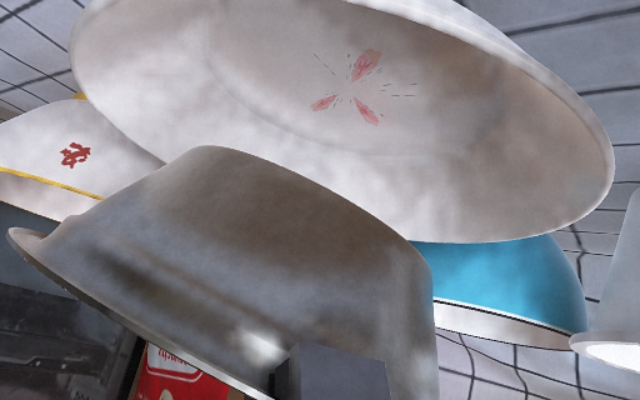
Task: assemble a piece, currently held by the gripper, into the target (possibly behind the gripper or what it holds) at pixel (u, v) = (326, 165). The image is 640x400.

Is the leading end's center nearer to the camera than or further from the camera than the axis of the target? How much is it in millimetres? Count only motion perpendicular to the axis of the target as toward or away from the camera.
9.1 mm further
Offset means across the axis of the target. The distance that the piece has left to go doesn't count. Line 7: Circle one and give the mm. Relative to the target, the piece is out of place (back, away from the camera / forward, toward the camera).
Back, away from the camera, 9.1 mm
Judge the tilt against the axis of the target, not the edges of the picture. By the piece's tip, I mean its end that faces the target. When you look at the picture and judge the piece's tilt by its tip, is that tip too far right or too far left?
The tip is too far right.
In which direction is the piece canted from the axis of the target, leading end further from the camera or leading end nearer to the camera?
Nearer
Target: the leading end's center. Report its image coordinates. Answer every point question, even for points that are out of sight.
(311, 214)
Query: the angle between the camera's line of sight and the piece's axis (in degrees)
78.6
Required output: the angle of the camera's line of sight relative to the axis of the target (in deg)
69.1
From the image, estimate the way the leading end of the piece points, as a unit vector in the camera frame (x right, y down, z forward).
[0.46, -0.86, 0.23]
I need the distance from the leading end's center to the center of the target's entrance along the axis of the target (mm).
18.2
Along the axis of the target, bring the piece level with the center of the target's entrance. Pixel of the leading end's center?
(322, 172)
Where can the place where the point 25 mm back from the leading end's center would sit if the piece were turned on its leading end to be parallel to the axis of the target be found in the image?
(294, 276)
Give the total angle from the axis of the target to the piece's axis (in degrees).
13.1
